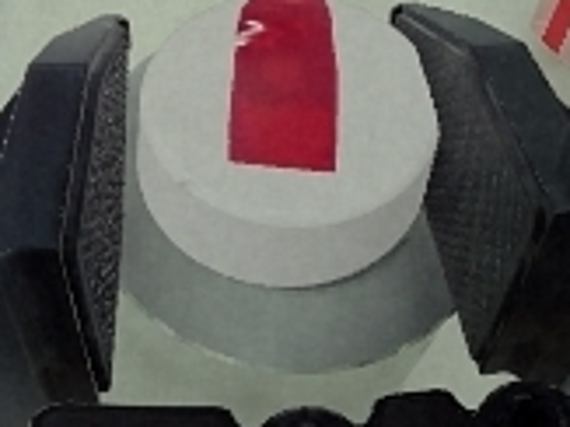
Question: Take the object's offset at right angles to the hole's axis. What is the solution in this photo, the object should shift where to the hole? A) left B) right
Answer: B

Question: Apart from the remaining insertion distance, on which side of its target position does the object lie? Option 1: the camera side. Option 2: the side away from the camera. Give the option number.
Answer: 1

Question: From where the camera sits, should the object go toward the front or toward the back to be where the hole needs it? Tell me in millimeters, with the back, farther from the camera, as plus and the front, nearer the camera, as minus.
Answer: +5.7 mm

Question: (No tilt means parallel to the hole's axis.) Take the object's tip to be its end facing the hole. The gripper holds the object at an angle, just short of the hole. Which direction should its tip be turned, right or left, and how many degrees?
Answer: Left, 3.4 degrees
